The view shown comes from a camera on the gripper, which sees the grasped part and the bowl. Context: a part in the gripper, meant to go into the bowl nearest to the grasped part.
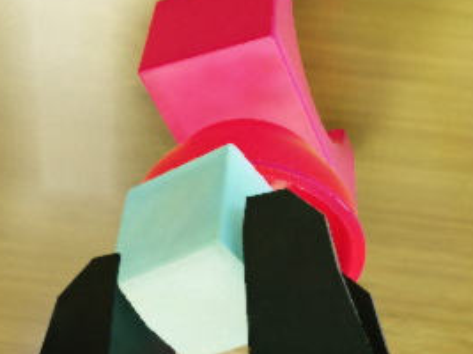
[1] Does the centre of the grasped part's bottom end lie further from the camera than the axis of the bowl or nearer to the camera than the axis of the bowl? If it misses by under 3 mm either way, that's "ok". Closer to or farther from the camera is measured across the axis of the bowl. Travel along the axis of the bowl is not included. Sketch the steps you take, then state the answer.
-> Leading end at [215, 205], bowl at [241, 253]
Gap along the axis ≈ 0.8 mm
Pushed straight in, it lands at [216, 202]
Its miss has a component of 48.3 px nearer to the camera
Scale that way ≈ 3.59 px/mm
Offset = 48.3 / 3.59 = 13.5 mm
Answer: Nearer
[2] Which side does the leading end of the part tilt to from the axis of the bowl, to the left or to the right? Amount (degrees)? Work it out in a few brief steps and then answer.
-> Leading end at [215, 205]
20 mm back along its center line: [206, 293]
If it were straight, that would be at [204, 293]
The difference has a component of 1.7 px to the right
At about 6.11 px/mm, that's 1.7 / 6.11 = 0.3 mm
Its rear end leans asin(0.3 / 20) = 1° that way, so its leading end points to the left
Answer: Left, 1°
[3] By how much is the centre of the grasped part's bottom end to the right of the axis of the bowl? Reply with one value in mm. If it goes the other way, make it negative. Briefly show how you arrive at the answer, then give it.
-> Leading end at [215, 205], bowl at [241, 253]
Gap along the axis ≈ 0.8 mm
Pushed straight in, it lands at [216, 202]
Its miss has a component of 30.3 px to the left
Scale that way ≈ 5.34 px/mm
Offset = 30.3 / 5.34 = 5.7 mm
Answer: -5.7
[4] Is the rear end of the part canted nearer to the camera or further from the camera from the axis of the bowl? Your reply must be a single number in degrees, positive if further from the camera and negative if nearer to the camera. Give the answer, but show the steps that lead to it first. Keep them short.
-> If it were straight, the part would be seen about 47° from end-on
It's seen about 46° from end-on
Its rear end leans 47 - 46 = 1° nearer to the camera, so its leading end points further from the camera
Answer: -1
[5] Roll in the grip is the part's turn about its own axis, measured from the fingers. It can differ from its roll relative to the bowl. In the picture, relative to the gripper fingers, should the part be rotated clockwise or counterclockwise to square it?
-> It should be rotated clockwise.
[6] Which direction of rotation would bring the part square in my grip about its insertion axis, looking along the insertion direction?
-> Clockwise
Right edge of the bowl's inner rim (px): [351, 265]
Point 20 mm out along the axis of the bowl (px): [233, 341]
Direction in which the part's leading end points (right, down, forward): [0.09, -0.64, 0.76]
